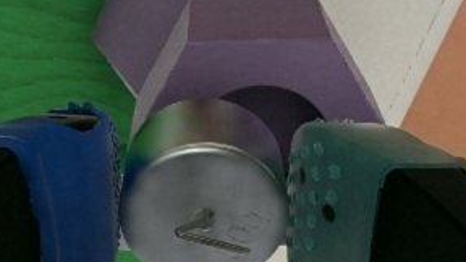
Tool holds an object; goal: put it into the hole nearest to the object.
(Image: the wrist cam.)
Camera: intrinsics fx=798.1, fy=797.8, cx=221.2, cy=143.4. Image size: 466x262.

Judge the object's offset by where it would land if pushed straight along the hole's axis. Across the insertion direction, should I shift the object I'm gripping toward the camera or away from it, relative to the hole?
I should shift it away from the camera.

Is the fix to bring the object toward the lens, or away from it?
Away from the lens, 4.8 mm.

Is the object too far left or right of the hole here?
left

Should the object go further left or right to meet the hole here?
right

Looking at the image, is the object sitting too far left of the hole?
Yes
